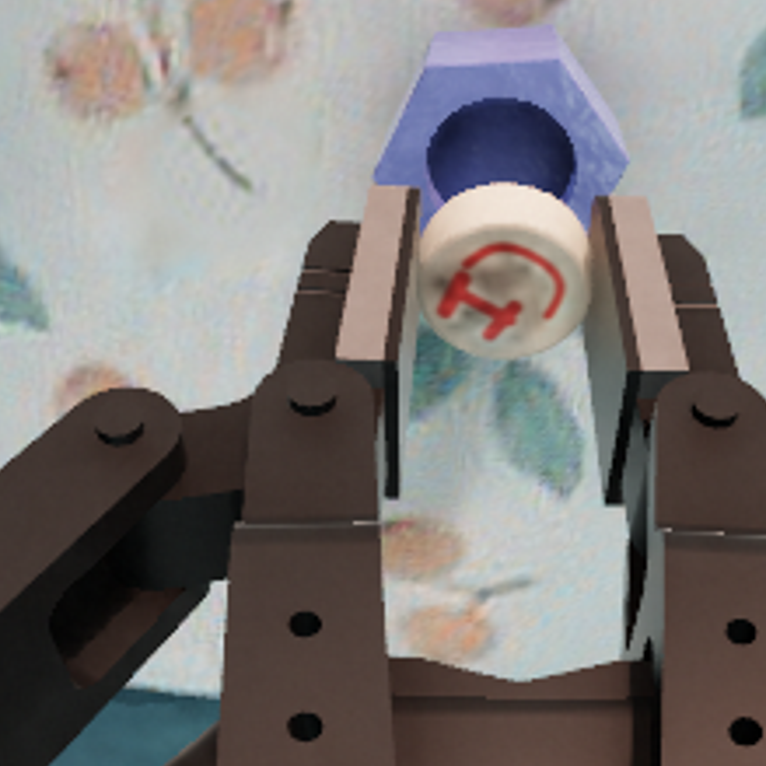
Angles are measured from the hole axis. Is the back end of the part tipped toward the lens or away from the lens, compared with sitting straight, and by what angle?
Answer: Away from the lens, 9°
